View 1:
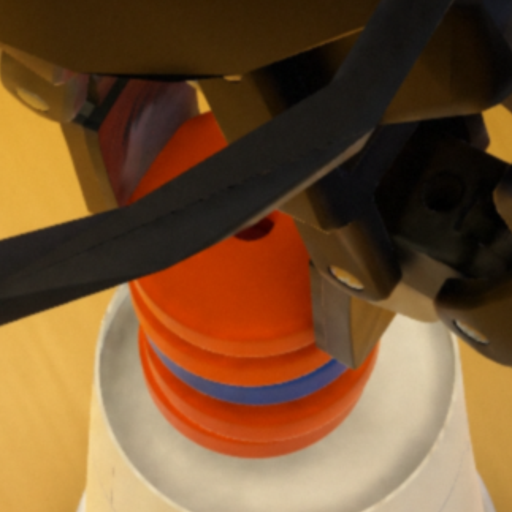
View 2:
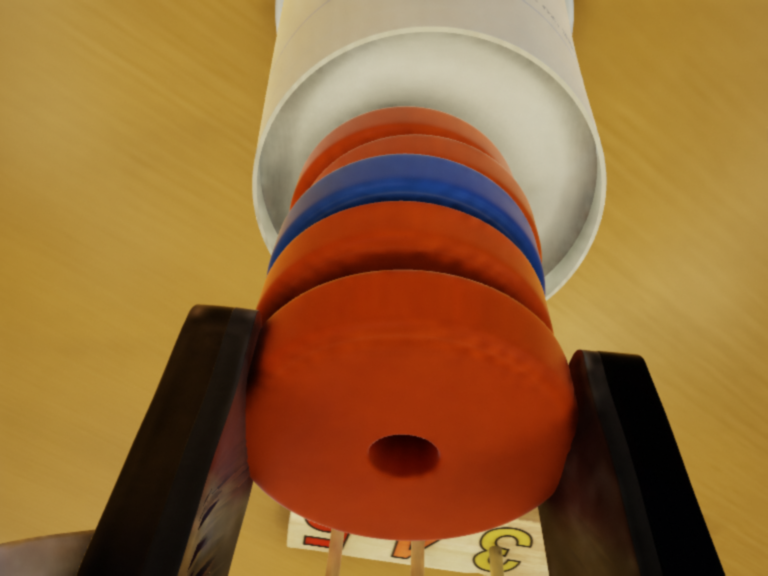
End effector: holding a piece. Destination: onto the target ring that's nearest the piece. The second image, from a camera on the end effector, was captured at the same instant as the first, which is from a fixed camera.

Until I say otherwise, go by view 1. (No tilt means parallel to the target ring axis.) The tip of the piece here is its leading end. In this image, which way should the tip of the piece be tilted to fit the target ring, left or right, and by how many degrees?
Left, 2.2 degrees

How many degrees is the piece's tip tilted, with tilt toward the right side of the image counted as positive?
2.2°

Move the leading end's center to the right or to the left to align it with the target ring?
Left

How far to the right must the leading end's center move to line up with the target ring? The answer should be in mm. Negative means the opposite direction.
-0.7

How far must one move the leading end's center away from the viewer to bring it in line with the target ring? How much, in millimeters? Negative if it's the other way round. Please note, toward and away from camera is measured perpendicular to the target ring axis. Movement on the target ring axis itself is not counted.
0.1

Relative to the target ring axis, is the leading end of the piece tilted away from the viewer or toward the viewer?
Away

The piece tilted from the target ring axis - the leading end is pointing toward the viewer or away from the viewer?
Away
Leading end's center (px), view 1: (253, 241)
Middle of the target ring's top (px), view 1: (249, 249)
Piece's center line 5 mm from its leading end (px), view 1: (251, 228)
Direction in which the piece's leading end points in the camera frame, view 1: [0.13, 0.36, 0.92]
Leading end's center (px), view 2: (405, 386)
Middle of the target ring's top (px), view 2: (400, 371)
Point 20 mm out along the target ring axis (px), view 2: (395, 514)
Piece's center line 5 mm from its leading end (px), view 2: (404, 421)
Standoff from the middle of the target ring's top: 2.8 mm
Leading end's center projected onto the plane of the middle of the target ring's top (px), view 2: (405, 370)
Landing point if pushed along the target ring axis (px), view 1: (254, 249)

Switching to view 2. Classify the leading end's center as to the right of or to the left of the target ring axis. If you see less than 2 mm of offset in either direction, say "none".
none

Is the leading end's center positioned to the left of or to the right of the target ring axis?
Right

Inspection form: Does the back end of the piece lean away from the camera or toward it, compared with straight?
The back end leans 4.2° away from the camera.

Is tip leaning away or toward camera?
toward
